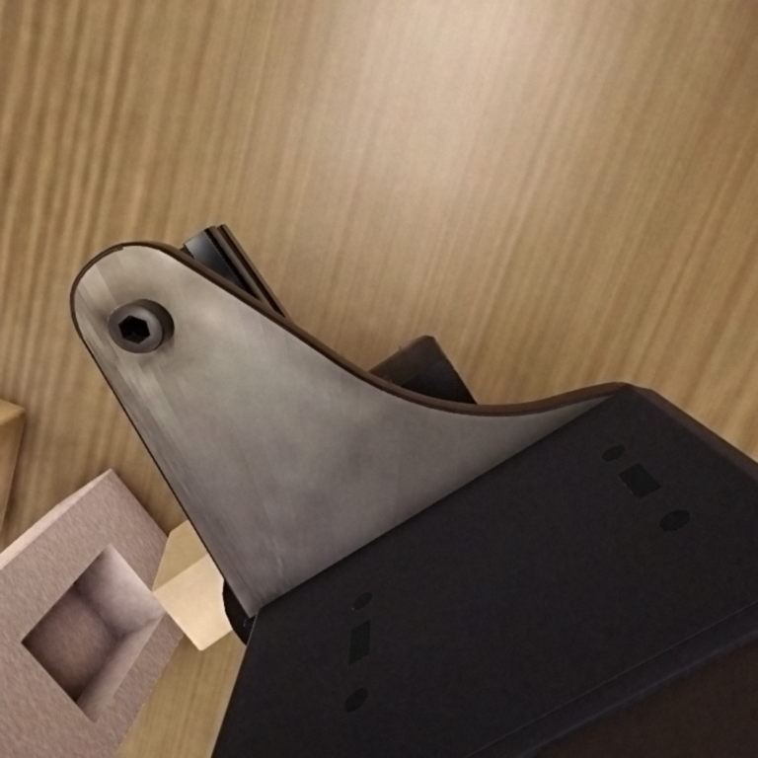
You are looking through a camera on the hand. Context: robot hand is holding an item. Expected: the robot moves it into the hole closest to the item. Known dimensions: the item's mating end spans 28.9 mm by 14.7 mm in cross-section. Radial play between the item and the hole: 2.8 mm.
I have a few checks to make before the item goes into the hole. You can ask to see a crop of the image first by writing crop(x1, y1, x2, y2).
crop(0, 358, 400, 758)
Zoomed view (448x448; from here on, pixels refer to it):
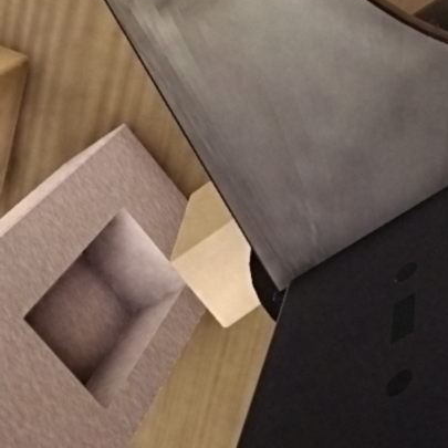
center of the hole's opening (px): (115, 298)
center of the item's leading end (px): (205, 256)
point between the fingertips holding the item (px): (440, 107)
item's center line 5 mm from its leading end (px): (229, 240)
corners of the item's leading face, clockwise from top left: (190, 194), (236, 250), (224, 331), (167, 264)
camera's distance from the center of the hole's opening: 15.9 cm
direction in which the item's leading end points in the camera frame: [-0.82, 0.57, -0.04]
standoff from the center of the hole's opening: 18.3 mm
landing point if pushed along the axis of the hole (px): (129, 302)
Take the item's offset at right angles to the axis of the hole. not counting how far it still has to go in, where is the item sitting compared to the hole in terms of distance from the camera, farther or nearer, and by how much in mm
farther, 2.6 mm
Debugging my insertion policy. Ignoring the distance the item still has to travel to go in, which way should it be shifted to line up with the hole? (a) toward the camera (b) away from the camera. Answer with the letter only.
a
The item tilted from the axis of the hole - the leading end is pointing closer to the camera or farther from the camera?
closer
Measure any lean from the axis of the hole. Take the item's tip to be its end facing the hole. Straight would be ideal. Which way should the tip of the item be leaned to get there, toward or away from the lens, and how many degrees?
Away from the lens, 16°
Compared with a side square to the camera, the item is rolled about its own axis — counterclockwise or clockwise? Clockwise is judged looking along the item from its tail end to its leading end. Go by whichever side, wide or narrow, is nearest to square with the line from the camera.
counterclockwise
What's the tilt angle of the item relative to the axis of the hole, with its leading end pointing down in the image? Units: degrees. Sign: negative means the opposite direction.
4
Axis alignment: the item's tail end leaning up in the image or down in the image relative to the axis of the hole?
up
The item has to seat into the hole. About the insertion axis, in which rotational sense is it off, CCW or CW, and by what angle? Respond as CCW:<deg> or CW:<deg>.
CCW:3
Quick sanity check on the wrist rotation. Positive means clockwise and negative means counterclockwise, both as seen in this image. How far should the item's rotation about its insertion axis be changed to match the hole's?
3°
